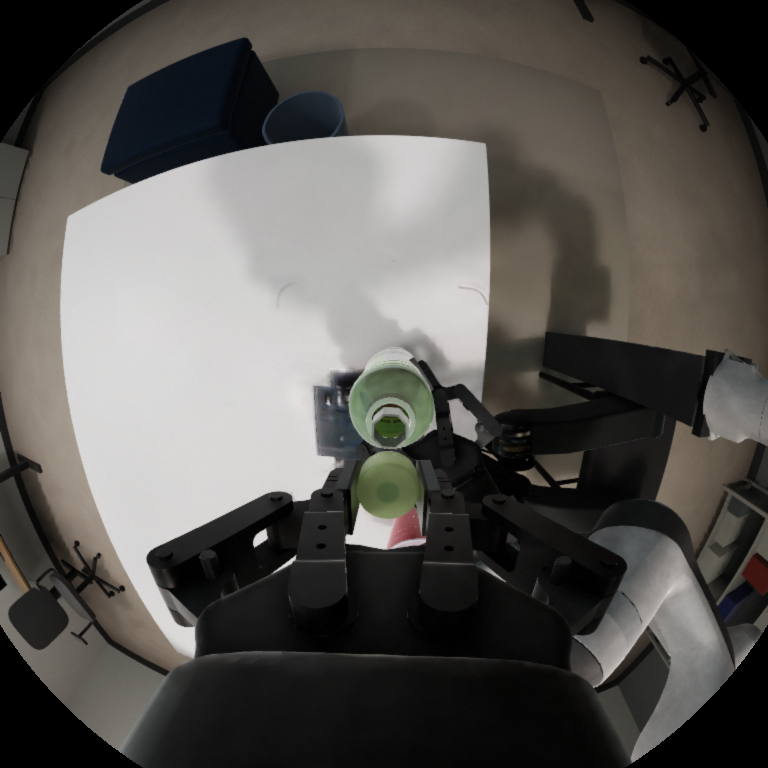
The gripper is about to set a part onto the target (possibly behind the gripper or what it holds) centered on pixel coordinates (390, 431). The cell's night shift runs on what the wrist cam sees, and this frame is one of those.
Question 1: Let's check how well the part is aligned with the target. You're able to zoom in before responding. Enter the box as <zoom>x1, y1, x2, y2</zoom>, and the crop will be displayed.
<zoom>320, 380, 460, 520</zoom>
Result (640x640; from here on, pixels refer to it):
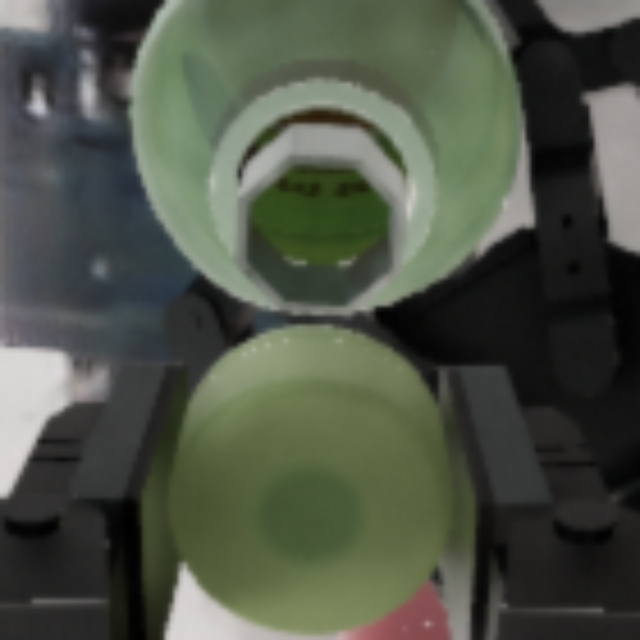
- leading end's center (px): [312, 450]
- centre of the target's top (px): [320, 237]
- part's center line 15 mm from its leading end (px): [310, 504]
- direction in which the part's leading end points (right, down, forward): [0.03, -0.07, 1.00]
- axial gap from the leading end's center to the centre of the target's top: 36.8 mm
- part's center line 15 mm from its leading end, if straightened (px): [309, 521]
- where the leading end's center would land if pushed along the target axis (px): [318, 317]
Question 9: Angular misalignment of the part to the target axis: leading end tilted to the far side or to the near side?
far side
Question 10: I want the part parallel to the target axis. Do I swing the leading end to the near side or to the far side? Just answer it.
near side
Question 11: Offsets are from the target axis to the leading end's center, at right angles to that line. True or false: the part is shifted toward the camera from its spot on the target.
False
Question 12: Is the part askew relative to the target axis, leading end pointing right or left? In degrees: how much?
0 degrees
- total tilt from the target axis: 8 degrees
